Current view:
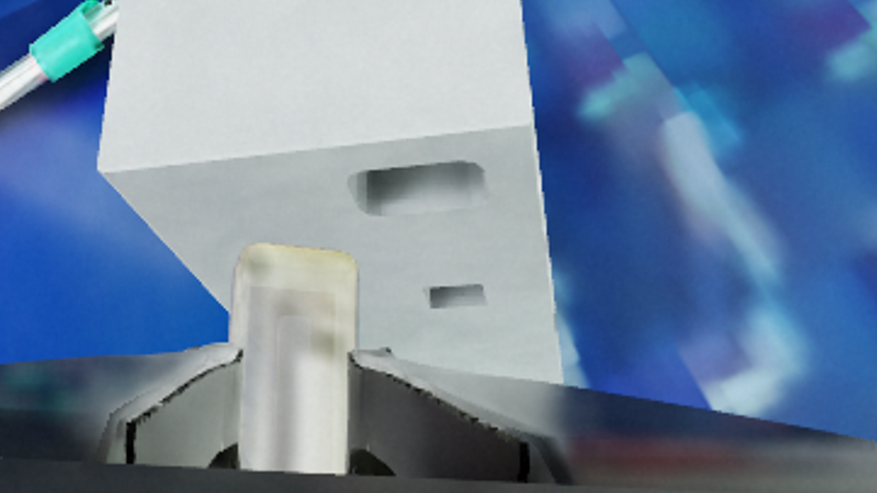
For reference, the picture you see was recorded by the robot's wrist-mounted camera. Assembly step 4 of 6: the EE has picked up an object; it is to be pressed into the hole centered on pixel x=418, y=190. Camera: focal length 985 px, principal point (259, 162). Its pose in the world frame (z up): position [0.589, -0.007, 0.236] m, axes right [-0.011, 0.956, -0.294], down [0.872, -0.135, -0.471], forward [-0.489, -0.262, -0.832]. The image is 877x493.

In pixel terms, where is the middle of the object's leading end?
(295, 254)

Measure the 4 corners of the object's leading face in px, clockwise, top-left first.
(243, 235), (360, 246), (342, 271), (233, 261)

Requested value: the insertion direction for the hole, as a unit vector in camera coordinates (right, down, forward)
[0.04, -0.88, 0.48]

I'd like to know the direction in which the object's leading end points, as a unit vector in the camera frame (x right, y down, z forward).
[0.05, -0.91, 0.42]

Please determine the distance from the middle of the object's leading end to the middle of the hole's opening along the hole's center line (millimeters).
15.8 mm

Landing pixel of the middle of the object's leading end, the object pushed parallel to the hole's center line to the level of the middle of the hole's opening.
(297, 141)

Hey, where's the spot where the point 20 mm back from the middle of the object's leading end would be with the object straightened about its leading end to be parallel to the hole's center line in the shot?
(291, 418)

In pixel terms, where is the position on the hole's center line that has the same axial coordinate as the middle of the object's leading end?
(422, 296)

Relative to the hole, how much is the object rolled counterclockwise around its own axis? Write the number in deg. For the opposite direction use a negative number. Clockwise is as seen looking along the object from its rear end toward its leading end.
-26

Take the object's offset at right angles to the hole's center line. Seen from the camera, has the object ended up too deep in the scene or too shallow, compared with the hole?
Too shallow

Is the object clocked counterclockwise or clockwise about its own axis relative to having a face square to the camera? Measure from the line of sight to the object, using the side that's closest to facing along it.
Clockwise

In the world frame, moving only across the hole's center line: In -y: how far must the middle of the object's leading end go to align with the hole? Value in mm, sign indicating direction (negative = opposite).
-12.9

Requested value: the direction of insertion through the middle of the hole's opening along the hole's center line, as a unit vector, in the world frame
[-1.00, 0.03, 0.00]

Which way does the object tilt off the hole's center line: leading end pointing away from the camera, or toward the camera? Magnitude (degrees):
Toward, 4°

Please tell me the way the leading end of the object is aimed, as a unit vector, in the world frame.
[-1.00, 0.06, 0.06]

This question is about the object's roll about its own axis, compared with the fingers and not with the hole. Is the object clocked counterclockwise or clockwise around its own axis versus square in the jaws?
Clockwise

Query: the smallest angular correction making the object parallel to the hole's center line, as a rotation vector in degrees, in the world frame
[0, -3, 1]
